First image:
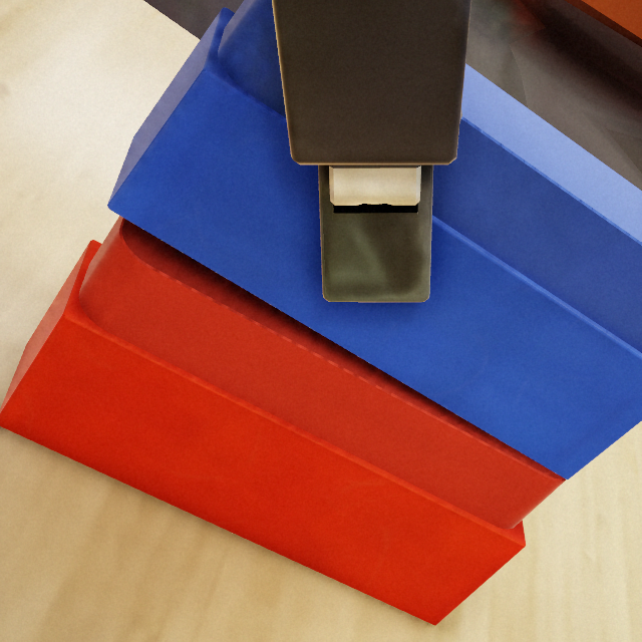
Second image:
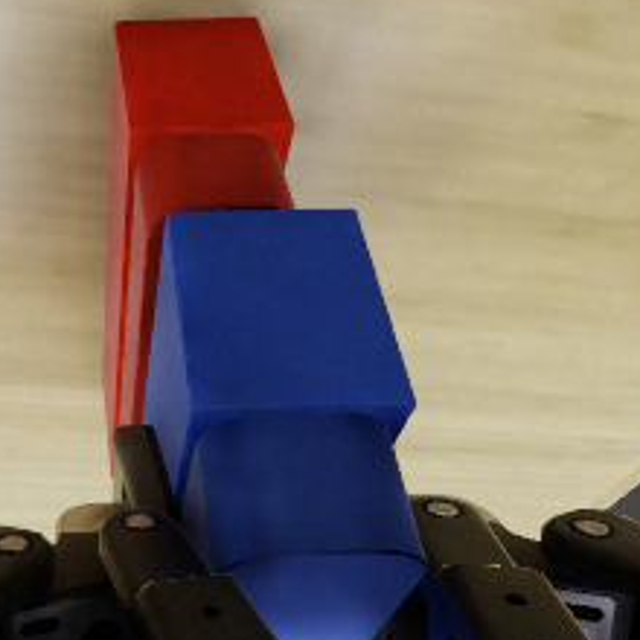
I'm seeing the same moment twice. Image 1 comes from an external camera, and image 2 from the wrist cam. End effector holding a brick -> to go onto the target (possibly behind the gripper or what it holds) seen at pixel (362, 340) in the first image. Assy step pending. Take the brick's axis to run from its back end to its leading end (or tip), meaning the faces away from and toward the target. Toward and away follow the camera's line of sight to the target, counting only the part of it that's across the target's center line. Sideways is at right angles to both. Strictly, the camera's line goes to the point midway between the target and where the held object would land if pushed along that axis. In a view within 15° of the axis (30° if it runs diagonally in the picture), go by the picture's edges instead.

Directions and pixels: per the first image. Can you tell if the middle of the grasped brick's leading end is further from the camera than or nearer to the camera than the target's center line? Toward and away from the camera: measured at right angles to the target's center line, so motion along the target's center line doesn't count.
further

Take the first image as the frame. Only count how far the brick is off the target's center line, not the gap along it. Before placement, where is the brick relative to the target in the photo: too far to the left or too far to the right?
It's too far to the left.

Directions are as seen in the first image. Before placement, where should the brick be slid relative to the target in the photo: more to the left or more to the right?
It should be slid more to the right.

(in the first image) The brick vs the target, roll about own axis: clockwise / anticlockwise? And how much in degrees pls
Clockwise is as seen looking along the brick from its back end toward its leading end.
0°

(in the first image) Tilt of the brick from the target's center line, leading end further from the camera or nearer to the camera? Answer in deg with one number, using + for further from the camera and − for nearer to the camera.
0

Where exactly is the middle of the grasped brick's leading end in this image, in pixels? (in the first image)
(358,313)

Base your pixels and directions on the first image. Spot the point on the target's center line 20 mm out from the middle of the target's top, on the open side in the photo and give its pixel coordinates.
(412,281)

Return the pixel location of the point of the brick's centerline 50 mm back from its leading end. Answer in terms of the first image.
(501,162)

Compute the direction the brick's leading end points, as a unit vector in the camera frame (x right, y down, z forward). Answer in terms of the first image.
[-0.58, 0.63, 0.52]

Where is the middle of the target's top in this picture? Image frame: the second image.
(194,412)

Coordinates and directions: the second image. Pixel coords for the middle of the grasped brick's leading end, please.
(213,415)

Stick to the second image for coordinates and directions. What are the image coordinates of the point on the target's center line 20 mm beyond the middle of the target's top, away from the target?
(207,490)

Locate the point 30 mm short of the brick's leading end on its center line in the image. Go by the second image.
(231,544)

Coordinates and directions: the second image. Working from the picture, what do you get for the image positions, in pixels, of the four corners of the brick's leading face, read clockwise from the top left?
(166,210), (358,207), (240,535), (128,537)

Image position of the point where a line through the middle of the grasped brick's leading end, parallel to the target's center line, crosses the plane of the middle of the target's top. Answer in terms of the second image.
(210,402)

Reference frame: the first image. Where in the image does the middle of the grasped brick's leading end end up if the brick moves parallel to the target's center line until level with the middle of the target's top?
(349,324)
